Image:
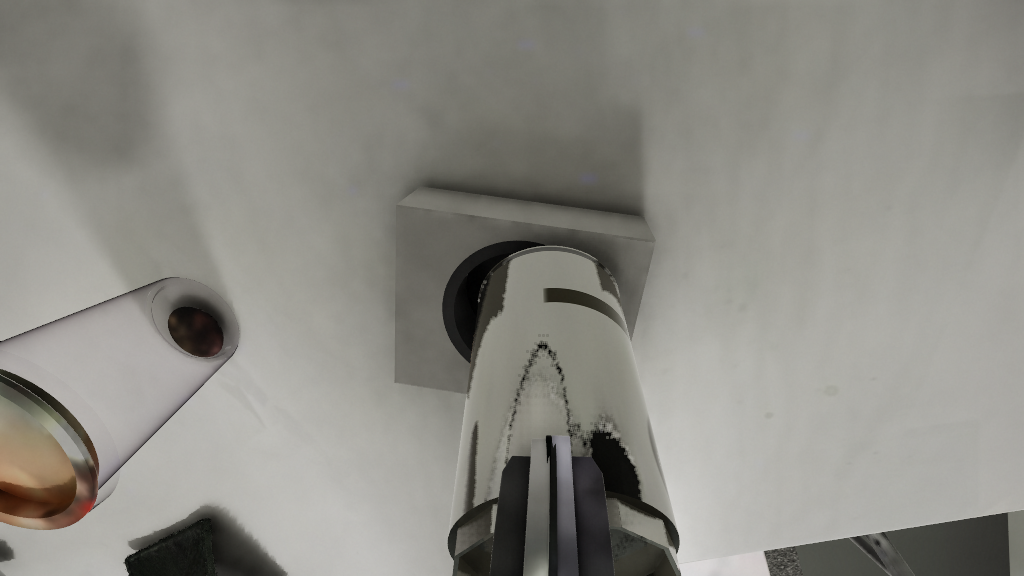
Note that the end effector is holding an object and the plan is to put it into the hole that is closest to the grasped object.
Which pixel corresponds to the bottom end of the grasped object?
(548, 305)

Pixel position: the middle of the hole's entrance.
(520, 316)

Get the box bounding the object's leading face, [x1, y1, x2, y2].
[478, 245, 619, 355]

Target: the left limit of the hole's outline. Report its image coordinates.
(454, 305)

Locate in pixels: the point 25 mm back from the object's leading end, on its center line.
(550, 338)

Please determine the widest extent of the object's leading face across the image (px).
141

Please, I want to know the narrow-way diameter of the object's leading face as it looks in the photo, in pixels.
110

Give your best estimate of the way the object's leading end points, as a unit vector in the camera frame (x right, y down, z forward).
[0.03, -0.60, 0.80]

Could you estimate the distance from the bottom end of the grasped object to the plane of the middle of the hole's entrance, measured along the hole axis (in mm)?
11.5

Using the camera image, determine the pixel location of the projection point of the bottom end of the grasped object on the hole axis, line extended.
(518, 326)

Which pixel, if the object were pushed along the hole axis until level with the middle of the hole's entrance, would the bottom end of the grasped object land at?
(549, 296)

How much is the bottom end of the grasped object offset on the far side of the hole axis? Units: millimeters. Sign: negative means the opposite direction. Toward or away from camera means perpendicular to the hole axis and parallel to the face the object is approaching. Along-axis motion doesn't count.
-15.0

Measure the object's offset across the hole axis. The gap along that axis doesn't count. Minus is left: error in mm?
14.0 mm

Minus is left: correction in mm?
-14.0 mm

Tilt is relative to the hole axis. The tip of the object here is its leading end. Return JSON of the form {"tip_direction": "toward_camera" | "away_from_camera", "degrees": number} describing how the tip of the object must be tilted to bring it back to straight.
{"tip_direction": "away_from_camera", "degrees": 12.5}

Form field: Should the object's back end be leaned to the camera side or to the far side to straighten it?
The back end should be leaned 12.5° to the camera side.

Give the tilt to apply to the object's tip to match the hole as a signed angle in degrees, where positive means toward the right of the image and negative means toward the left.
+6.4°

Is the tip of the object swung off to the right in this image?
No.
